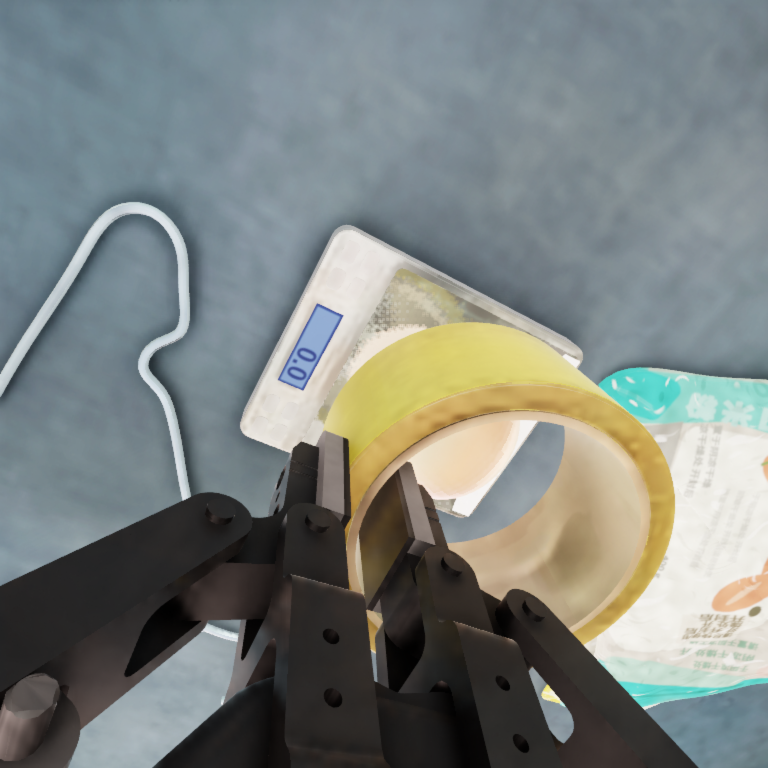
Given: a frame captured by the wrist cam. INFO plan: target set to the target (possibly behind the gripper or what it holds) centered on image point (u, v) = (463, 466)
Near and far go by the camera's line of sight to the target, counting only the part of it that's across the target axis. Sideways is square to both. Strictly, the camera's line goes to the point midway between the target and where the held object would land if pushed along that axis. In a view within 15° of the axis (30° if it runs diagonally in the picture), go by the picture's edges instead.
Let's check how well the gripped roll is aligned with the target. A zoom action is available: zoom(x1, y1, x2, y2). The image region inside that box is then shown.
zoom(298, 210, 768, 680)
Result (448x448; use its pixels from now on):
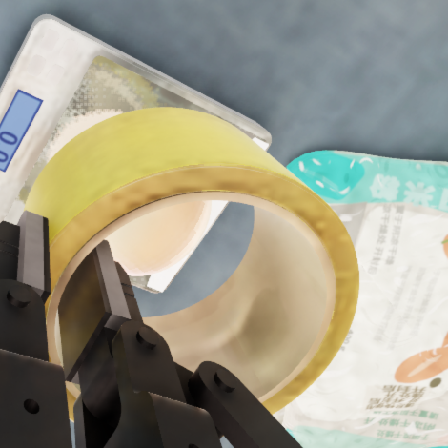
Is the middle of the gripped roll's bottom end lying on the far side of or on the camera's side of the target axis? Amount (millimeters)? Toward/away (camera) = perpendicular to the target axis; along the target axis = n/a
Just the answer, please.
6.4 mm to the camera's side
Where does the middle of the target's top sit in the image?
(157, 244)
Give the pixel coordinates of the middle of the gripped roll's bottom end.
(152, 233)
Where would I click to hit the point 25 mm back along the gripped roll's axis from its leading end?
(169, 270)
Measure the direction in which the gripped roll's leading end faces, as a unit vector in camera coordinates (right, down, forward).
[-0.10, -0.39, 0.92]
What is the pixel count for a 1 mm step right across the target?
2.5
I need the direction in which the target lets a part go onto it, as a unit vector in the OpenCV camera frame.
[-0.10, -0.40, 0.91]
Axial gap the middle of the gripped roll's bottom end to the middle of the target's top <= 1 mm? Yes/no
Yes
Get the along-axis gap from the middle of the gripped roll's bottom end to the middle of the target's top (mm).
1.0
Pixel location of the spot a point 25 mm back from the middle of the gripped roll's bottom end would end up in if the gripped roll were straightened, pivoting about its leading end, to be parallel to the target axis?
(169, 271)
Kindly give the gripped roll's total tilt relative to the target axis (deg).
1
